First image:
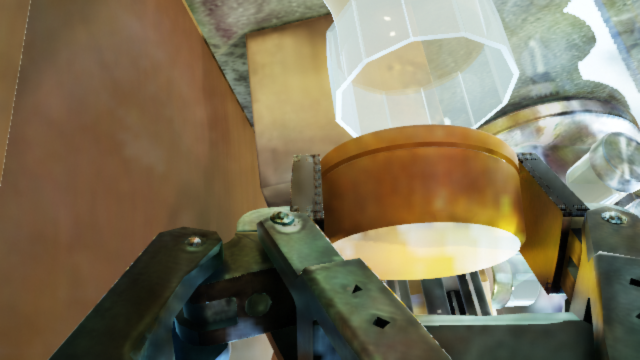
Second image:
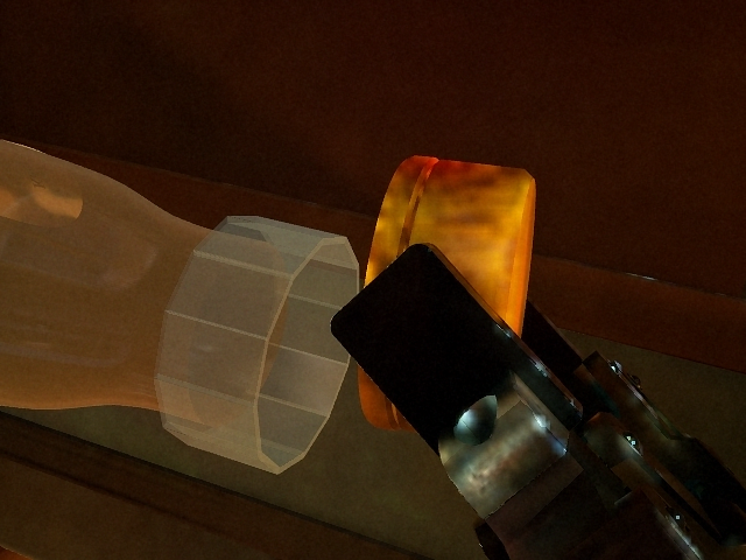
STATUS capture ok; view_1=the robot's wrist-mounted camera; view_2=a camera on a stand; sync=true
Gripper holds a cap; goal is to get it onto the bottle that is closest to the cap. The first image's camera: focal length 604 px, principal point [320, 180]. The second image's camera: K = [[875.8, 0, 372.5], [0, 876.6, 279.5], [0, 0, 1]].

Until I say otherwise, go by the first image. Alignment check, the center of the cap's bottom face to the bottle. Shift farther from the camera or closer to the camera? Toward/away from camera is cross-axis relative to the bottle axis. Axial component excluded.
Closer
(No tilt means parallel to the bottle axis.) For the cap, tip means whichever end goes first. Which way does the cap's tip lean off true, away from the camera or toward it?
Toward
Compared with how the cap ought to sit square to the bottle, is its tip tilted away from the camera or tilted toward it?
Toward it
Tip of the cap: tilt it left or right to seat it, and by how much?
Left by 7°
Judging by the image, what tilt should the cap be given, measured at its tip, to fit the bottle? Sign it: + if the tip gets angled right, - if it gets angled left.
-7°
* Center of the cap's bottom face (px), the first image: [413, 171]
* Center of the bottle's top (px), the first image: [425, 98]
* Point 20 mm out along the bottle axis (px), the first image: [442, 163]
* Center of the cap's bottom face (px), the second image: [394, 290]
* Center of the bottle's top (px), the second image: [313, 353]
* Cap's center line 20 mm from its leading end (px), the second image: [497, 305]
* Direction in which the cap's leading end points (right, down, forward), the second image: [-0.97, -0.13, 0.22]
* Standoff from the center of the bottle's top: 12.5 mm
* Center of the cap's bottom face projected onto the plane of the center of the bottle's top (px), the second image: [335, 276]
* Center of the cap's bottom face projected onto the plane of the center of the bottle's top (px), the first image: [404, 133]
